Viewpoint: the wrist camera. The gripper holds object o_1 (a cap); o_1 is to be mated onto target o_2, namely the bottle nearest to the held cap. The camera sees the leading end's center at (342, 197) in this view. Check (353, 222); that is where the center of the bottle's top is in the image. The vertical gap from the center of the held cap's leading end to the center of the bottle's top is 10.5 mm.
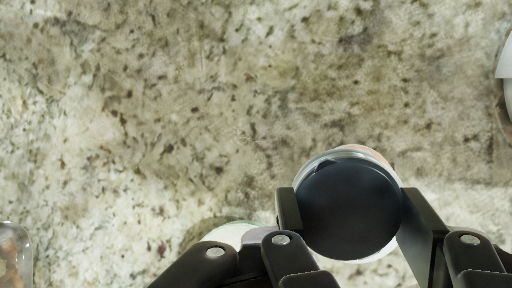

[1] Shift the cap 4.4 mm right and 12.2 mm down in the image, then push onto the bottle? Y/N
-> No. Tilt the cap's tail end 10° left and 12° up in the image, pivoting on its leading end. Then make that move, and slide it straight on.
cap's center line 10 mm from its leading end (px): (346, 208)
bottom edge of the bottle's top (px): (352, 260)
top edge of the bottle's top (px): (353, 183)
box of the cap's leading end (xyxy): [289, 147, 394, 244]
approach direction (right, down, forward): [0.21, -0.07, 0.97]
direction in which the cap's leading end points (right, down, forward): [0.03, -0.27, 0.96]
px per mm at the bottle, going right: 2.5
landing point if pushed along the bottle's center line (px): (342, 192)
